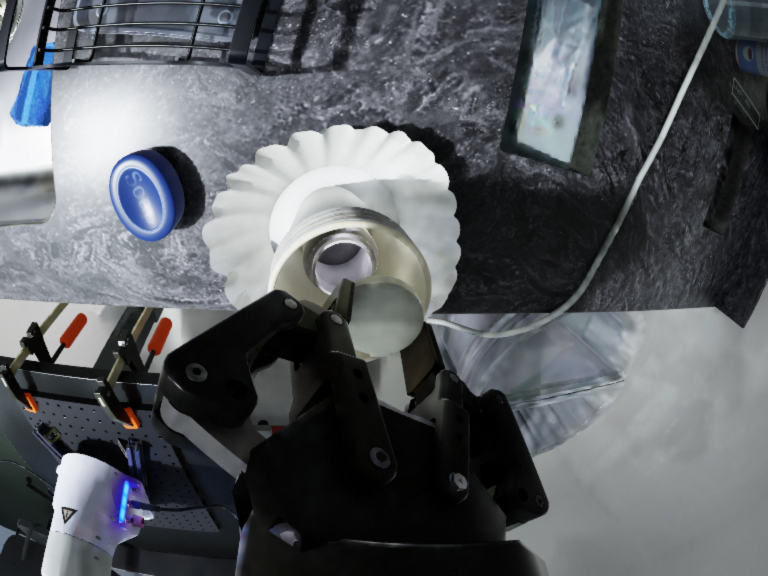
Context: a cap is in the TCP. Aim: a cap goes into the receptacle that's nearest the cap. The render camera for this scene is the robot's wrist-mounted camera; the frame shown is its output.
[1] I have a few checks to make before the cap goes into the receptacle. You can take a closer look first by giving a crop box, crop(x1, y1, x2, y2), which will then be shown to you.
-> crop(200, 50, 550, 400)
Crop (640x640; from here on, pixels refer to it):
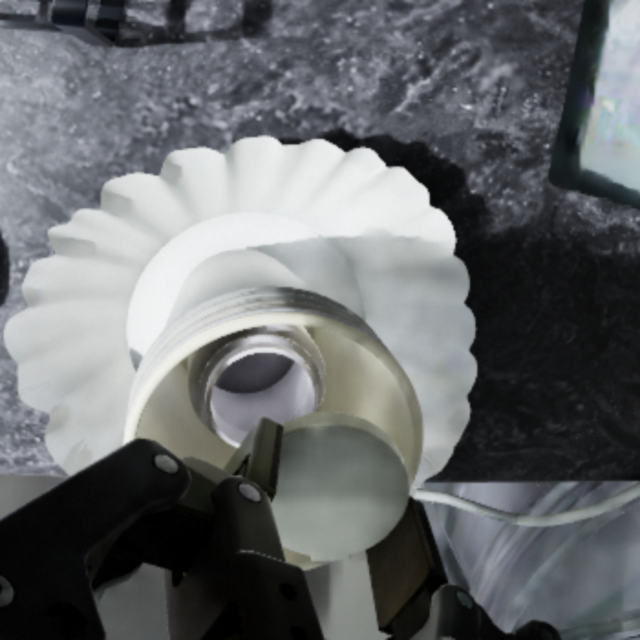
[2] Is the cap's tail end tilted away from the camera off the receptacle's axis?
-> No
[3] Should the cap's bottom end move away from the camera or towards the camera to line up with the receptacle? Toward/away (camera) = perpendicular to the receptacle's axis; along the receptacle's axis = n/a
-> Towards
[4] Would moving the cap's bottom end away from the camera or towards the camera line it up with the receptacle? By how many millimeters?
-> 7 mm towards
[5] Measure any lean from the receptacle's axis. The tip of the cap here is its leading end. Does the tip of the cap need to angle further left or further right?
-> Further left
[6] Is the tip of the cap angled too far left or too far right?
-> Too far right
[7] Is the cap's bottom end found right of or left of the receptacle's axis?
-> Right
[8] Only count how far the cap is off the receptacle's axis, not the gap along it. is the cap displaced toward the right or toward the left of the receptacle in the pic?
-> toward the right
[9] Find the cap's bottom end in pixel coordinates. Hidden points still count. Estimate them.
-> [327, 480]
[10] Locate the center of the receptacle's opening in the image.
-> [277, 460]
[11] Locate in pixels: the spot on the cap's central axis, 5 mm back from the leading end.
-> [328, 491]
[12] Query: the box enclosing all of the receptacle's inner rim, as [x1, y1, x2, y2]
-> [134, 324, 413, 567]
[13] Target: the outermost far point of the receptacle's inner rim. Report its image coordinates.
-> [313, 560]
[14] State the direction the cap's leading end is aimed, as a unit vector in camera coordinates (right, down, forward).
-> [-0.02, -0.50, 0.87]
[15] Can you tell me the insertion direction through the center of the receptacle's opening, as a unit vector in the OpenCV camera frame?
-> [-0.22, -0.50, 0.84]
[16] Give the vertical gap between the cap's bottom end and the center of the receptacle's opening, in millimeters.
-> 7
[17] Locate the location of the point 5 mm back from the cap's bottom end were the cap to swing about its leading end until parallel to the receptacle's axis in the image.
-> [331, 491]
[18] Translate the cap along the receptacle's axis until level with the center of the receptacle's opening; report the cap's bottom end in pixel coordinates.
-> [322, 467]
